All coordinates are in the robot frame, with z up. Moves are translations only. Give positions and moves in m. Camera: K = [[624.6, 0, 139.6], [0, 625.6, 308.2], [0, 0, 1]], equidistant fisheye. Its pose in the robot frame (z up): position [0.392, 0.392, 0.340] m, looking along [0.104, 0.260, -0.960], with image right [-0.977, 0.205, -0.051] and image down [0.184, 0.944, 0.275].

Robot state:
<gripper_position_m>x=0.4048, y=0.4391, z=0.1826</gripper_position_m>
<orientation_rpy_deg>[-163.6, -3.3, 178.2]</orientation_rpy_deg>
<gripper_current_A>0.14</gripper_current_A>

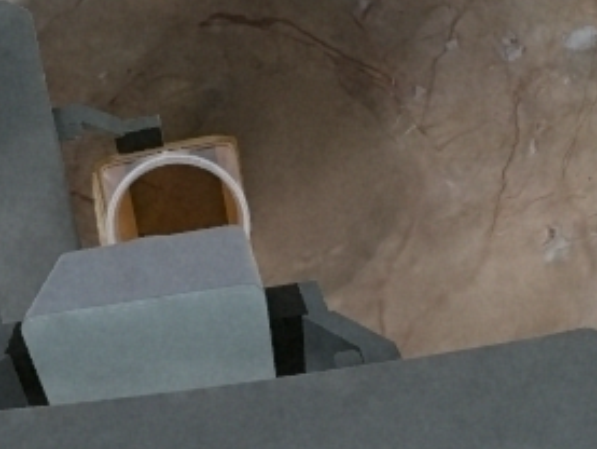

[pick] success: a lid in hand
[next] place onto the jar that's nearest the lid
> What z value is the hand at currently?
0.1826 m

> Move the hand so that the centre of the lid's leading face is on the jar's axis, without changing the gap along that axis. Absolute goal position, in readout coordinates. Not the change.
x=0.3975, y=0.4212, z=0.1826
